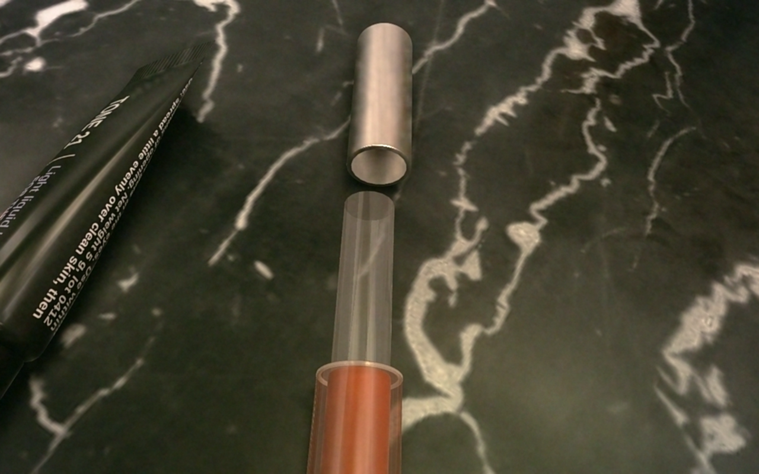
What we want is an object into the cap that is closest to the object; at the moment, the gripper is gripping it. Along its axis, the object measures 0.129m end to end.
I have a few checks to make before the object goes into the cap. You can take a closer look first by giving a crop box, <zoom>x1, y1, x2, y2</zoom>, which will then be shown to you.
<zoom>260, 60, 540, 340</zoom>
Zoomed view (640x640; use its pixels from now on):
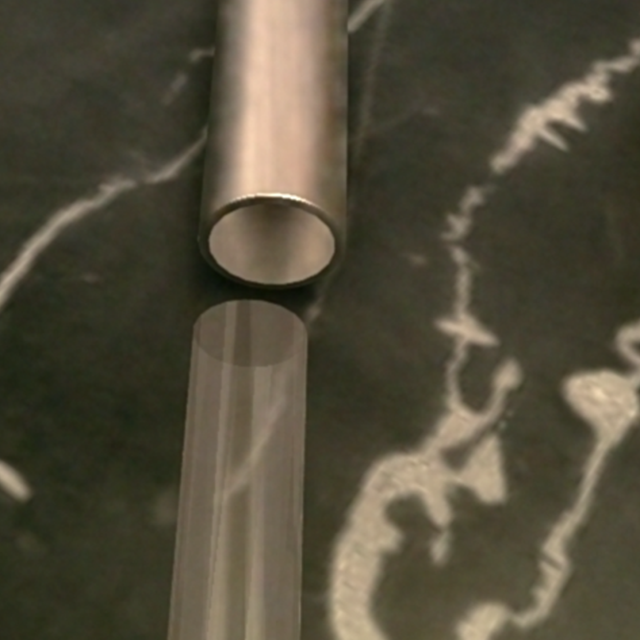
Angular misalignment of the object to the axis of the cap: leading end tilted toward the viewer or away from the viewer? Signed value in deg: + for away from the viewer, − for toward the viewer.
1
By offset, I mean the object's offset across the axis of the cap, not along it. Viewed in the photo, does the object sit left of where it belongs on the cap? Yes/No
Yes
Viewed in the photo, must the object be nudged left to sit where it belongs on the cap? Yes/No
No
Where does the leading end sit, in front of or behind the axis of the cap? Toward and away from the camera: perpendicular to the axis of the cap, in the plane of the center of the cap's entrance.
behind
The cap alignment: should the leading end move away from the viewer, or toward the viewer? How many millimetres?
toward, 2 mm
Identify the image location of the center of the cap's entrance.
(271,245)
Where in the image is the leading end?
(250,334)
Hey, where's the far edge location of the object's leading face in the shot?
(248,366)
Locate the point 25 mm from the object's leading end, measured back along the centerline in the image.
(235,582)
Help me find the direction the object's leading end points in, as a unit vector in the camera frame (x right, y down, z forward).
[0.04, -0.84, 0.54]
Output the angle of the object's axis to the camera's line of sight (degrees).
54 deg
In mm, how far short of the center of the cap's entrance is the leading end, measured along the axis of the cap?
9 mm
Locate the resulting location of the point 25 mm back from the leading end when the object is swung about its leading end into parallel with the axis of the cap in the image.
(235,584)
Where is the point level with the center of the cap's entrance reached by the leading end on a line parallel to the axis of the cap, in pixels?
(254,257)
